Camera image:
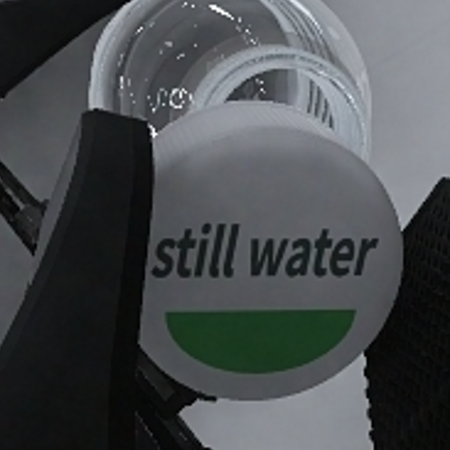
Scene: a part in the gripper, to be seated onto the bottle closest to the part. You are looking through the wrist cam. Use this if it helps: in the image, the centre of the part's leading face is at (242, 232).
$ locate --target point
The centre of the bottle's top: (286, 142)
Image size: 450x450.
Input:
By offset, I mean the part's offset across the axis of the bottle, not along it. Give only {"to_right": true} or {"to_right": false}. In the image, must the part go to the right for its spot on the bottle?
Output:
{"to_right": true}

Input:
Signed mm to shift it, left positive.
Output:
-10.7 mm

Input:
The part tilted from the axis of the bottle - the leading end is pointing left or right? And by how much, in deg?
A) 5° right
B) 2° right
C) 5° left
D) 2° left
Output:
C

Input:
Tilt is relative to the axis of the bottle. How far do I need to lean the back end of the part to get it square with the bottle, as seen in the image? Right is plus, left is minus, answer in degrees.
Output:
-5°

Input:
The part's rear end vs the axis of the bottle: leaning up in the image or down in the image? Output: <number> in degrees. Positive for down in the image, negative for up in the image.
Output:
9

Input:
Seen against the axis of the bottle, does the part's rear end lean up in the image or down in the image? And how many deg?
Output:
Down, 9°

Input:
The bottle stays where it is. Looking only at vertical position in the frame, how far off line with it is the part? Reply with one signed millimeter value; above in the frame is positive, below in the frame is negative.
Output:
-6.5 mm

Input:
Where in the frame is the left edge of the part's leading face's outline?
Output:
(105, 238)

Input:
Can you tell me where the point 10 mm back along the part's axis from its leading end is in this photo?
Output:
(260, 264)

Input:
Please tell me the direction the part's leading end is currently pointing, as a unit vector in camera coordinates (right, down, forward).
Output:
[-0.15, -0.25, 0.96]

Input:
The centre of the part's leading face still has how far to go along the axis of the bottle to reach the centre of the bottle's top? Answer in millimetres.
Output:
Unclear when looking along the axis: probably 23 to 41 mm. A look from the side would help.

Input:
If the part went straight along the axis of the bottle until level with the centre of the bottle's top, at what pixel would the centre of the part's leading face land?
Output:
(212, 186)

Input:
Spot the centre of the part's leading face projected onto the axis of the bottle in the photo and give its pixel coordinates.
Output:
(335, 175)
